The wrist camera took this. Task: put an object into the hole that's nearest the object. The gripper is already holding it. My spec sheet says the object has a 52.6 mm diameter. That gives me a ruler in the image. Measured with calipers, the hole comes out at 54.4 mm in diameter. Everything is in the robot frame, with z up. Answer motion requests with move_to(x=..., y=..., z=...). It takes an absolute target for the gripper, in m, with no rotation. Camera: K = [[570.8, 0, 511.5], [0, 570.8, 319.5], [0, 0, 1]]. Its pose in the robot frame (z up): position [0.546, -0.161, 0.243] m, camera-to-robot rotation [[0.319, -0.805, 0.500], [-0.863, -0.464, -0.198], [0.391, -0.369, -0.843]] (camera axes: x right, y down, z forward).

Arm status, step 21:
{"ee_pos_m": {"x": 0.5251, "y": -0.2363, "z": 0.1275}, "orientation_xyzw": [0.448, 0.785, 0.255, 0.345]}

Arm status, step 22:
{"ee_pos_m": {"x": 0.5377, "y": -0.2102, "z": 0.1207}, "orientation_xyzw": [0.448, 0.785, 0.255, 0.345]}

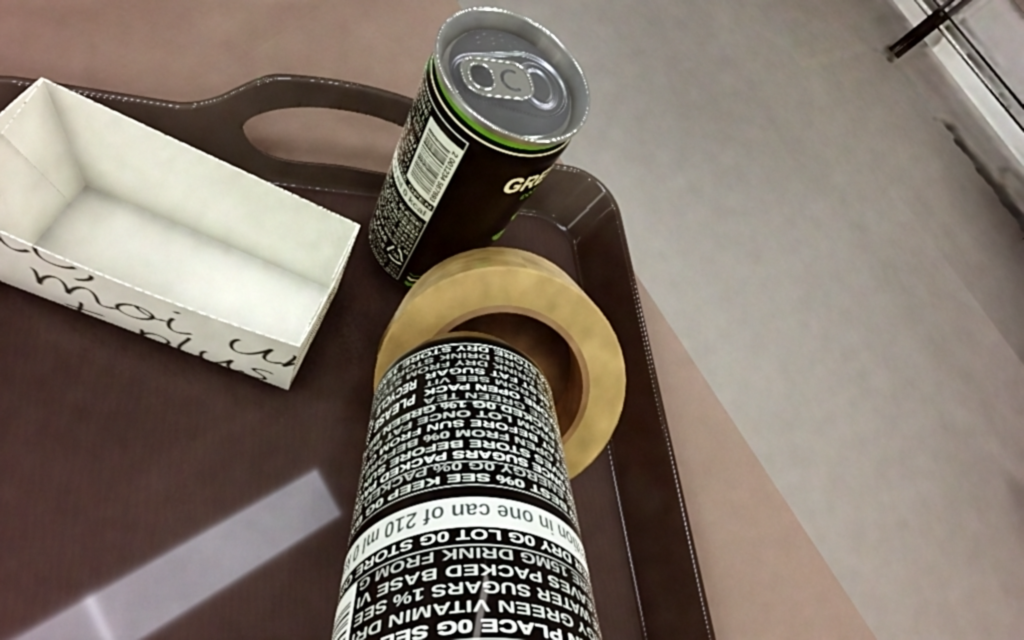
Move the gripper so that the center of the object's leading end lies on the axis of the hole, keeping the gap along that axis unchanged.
move_to(x=0.5382, y=-0.2242, z=0.1212)
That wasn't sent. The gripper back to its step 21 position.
move_to(x=0.5251, y=-0.2363, z=0.1275)
